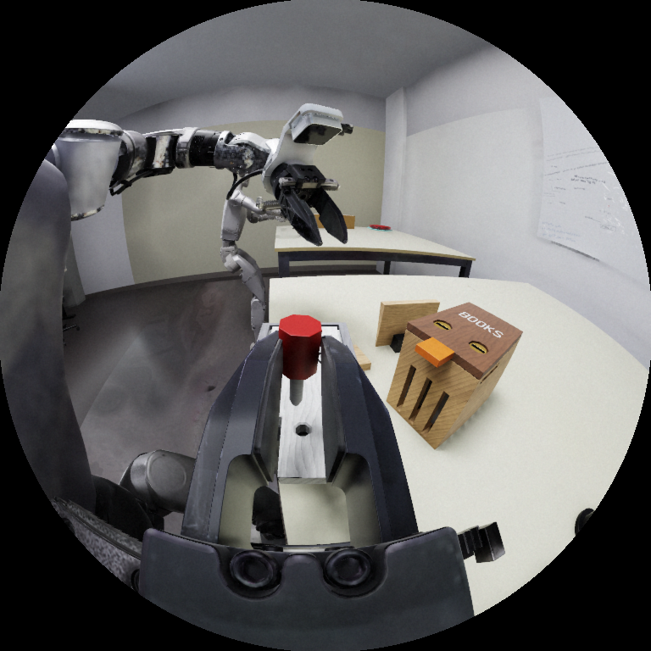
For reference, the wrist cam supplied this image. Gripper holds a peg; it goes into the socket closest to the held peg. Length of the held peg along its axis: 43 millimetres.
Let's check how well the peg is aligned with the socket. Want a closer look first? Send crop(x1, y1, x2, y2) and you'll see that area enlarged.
crop(230, 360, 340, 470)
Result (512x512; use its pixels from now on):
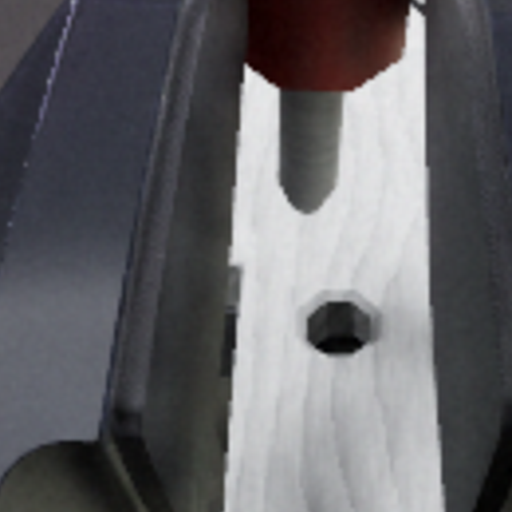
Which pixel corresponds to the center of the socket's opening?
x=338, y=323
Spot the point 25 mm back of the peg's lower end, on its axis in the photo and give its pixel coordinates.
x=316, y=15
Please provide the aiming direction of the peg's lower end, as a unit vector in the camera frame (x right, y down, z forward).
[-0.12, 0.86, 0.49]
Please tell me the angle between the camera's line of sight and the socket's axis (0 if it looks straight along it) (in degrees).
34 deg
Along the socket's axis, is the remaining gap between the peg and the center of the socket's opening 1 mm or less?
No
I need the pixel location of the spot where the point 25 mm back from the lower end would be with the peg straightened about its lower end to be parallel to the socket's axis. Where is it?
x=291, y=13
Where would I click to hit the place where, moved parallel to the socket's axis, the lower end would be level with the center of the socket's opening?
x=314, y=293
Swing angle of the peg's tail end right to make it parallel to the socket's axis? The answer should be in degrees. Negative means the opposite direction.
-5
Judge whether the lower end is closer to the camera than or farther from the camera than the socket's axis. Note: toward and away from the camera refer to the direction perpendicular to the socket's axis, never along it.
Farther
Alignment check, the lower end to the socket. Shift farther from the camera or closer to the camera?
Closer
